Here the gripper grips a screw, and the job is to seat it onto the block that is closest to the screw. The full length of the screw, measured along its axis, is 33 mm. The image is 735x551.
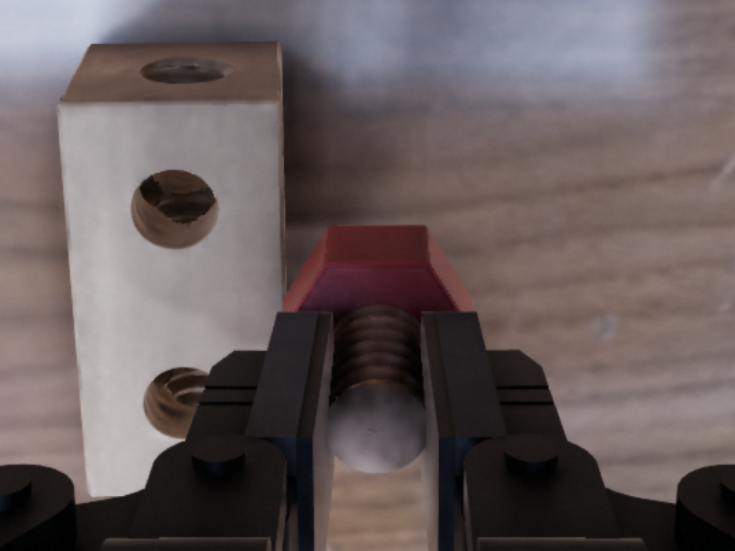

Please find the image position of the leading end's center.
(377, 297)
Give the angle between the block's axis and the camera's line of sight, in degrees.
27
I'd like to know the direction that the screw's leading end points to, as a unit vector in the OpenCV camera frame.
[0.00, -0.35, 0.94]
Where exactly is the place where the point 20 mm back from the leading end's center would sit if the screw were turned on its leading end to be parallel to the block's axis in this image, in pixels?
(389, 370)
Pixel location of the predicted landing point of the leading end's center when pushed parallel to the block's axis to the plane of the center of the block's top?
(376, 290)
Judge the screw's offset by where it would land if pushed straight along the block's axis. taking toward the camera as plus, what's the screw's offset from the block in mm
+2.7 mm
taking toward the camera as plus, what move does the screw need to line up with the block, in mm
-2.7 mm
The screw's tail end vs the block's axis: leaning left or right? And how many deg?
4° left
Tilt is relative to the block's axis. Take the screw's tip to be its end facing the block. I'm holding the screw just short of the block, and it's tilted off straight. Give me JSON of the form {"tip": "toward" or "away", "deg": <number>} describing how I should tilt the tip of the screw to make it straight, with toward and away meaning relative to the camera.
{"tip": "away", "deg": 2}
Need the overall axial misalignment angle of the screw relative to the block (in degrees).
5
